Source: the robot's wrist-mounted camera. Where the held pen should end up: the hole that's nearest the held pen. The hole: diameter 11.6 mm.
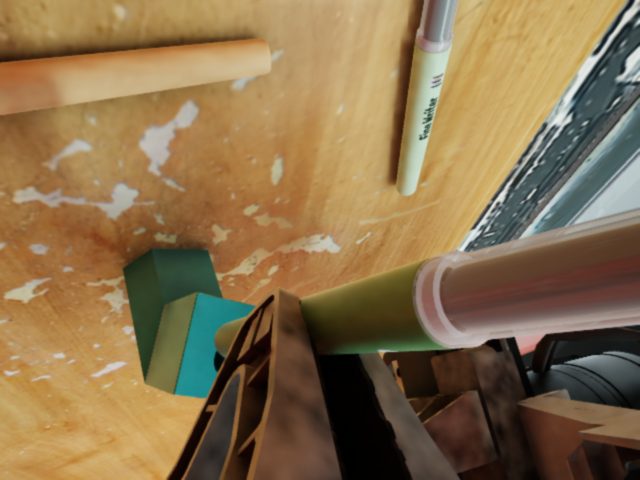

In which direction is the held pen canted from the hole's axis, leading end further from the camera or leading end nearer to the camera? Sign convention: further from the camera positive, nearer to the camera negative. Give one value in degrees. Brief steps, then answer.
If it were straight, the held pen would be seen about 19° from end-on
It's seen about 20° from end-on
Its back end leans 20 - 19 = 1° further from the camera, so its leading end points nearer to the camera
So: -1

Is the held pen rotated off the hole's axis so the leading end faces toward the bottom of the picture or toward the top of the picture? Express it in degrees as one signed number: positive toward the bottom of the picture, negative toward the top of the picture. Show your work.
Leading end at (230, 340)
50 mm back along its center line: (328, 322)
If it were straight, that would be at (324, 335)
The difference has a component of 13.4 px toward the top of the picture
At about 5.8 px/mm, that's 13.4 / 5.8 = 2.3 mm
Its back end leans asin(2.3 / 50) = 3° that way, so its leading end points toward the bottom of the picture
So: +3

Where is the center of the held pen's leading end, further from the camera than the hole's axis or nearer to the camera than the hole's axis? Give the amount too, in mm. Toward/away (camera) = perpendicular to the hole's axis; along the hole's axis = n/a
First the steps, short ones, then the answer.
Leading end at (230, 340), hole at (232, 360)
Gap along the axis ≈ 14.8 mm
Pushed straight in, it lands at (213, 341)
Its miss has a component of 20.6 px nearer to the camera
Scale that way ≈ 3.27 px/mm
Offset = 20.6 / 3.27 = 6.3 mm
So: Nearer, 6.3 mm

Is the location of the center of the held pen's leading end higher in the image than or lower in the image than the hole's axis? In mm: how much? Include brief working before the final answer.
Leading end at (230, 340), hole at (232, 360)
Gap along the axis ≈ 14.8 mm
Pushed straight in, it lands at (213, 341)
Its miss has a component of 18.8 px toward the top of the picture
Scale that way ≈ 3.48 px/mm
Offset = 18.8 / 3.48 = 5.4 mm
So: Higher, 5.4 mm
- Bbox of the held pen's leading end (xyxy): [212, 322, 246, 358]
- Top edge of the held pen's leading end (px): (230, 322)
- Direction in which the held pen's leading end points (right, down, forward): [-0.51, 0.24, 0.83]
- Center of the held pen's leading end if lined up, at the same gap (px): (251, 361)
